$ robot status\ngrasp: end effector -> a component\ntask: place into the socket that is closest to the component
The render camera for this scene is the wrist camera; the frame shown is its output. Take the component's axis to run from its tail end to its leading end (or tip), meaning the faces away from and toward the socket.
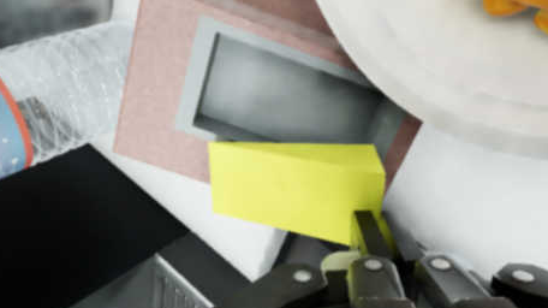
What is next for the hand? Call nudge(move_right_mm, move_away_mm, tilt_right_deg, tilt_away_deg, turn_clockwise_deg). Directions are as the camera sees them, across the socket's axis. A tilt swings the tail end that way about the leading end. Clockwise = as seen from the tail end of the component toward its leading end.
nudge(-2.7, -24.5, -3, 1, 18)
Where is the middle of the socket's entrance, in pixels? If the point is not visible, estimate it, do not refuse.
[289, 112]
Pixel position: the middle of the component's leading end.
[290, 179]
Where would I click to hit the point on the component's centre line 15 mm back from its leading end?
[290, 197]
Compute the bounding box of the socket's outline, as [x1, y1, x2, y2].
[191, 31, 395, 182]
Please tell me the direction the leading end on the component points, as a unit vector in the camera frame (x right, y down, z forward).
[0.02, -0.48, 0.87]
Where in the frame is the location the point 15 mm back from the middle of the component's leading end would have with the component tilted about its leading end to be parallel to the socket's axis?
[288, 197]
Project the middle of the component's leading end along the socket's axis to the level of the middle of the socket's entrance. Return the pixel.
[290, 173]
